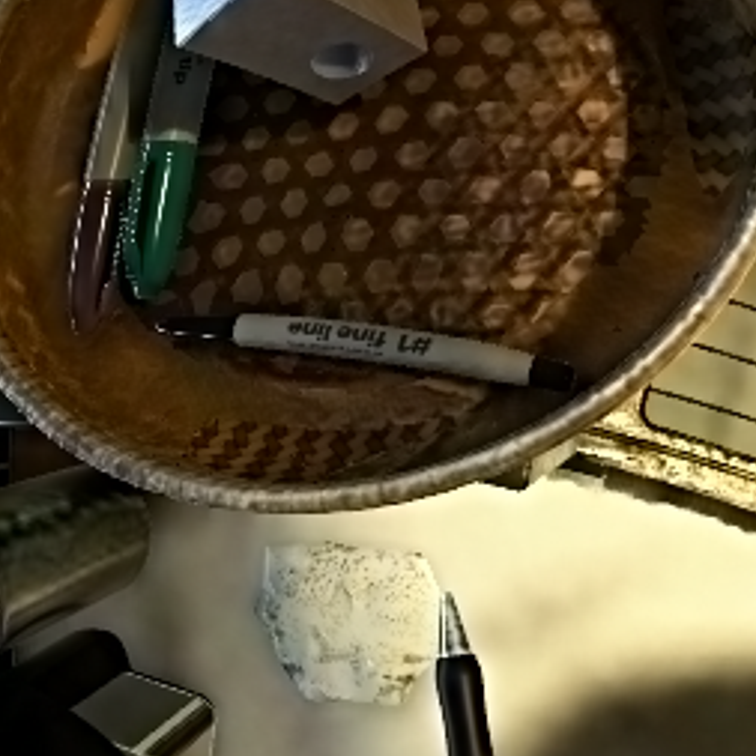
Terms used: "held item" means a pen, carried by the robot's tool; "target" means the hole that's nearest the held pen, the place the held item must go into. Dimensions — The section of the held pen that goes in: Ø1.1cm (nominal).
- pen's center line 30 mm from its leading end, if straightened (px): [465, 719]
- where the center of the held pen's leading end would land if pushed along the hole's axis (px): [361, 65]
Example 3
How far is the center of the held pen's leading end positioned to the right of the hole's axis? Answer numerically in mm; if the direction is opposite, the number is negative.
+4.6
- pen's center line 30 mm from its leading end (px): [465, 720]
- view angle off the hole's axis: 48°
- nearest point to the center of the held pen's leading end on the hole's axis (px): [425, 595]
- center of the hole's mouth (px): [342, 61]
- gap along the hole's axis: 154.0 mm
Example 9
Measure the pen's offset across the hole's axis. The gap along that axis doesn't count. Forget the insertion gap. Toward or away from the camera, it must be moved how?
Toward the camera
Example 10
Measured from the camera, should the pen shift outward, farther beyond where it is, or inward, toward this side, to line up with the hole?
Inward
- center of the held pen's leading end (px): [445, 593]
